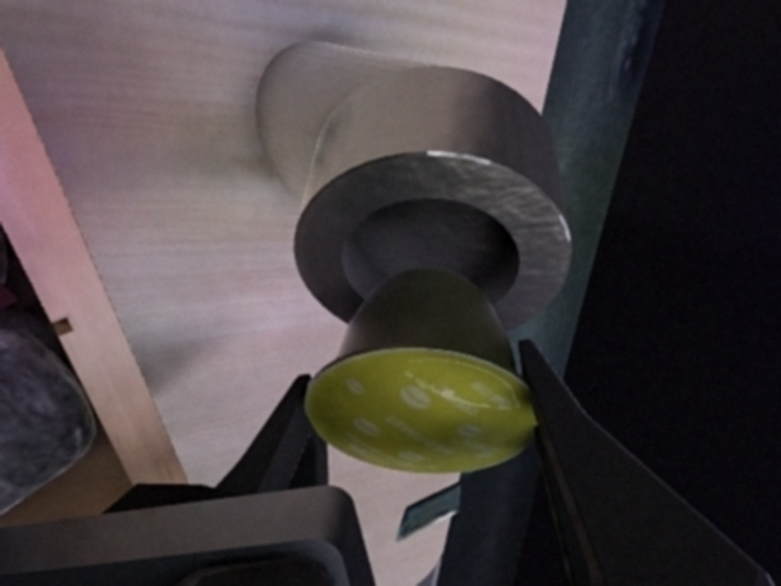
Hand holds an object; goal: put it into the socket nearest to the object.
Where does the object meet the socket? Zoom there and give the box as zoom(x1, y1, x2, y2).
zoom(260, 100, 670, 510)
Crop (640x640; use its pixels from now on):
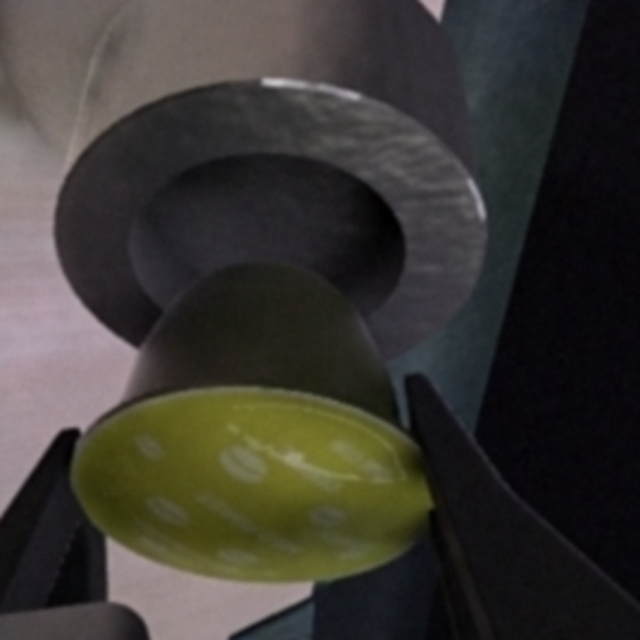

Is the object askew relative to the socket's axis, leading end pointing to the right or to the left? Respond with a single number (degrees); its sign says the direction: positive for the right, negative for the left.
1

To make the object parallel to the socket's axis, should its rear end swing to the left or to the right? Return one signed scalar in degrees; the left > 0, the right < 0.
-1

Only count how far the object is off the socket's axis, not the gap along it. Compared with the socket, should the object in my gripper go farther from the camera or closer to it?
It should go closer to the camera.

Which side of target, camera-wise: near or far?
Far.

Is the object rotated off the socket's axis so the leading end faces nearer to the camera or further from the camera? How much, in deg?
1° further
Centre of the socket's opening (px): [266, 258]
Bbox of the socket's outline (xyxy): [128, 153, 406, 344]
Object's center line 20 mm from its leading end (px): [257, 414]
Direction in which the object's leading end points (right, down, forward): [0.08, -0.74, 0.66]
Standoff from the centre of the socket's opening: 5.1 mm
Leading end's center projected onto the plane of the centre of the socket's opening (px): [264, 293]
